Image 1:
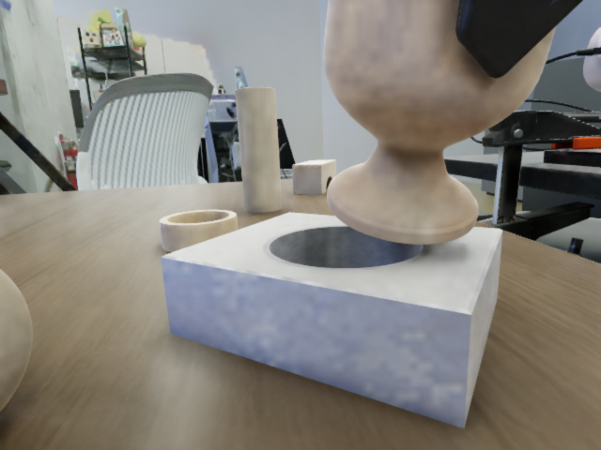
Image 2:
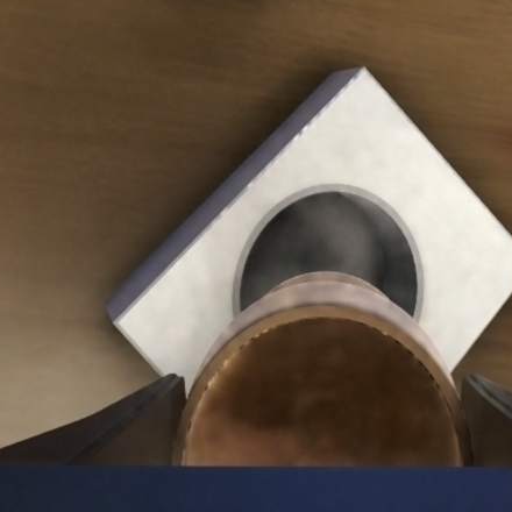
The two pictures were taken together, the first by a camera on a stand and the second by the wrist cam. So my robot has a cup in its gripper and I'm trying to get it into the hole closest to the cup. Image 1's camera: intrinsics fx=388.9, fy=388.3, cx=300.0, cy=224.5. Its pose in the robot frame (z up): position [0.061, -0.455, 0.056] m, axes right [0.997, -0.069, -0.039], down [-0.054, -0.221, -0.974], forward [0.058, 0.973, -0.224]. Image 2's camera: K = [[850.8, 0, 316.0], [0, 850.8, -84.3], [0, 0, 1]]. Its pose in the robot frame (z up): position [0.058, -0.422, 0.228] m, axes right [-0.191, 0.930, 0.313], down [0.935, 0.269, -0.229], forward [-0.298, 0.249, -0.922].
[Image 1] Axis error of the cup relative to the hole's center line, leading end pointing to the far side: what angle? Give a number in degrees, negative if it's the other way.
18

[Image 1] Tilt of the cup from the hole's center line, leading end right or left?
left

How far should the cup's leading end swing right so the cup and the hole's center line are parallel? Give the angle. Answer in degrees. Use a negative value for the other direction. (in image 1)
7
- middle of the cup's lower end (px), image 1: [398, 204]
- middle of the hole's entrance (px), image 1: [344, 243]
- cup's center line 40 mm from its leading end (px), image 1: [427, 53]
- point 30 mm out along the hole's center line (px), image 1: [342, 139]
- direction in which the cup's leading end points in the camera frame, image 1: [-0.03, 0.85, 0.52]
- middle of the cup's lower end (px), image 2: [324, 372]
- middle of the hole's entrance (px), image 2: [331, 289]
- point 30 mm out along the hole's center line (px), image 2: [380, 315]
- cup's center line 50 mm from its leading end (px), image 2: [322, 452]
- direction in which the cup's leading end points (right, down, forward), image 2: [0.01, 0.26, 0.97]
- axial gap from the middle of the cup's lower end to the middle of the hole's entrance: 11.3 mm
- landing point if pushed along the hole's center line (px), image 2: [308, 359]
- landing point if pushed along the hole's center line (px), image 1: [398, 242]

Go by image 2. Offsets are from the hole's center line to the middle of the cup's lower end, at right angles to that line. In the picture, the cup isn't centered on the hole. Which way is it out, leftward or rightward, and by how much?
Leftward, 5.6 mm

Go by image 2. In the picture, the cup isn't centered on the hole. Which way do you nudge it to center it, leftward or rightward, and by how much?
Rightward, 5.6 mm

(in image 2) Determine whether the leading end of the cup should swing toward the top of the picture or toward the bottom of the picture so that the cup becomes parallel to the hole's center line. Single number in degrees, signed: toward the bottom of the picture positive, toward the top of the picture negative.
-1
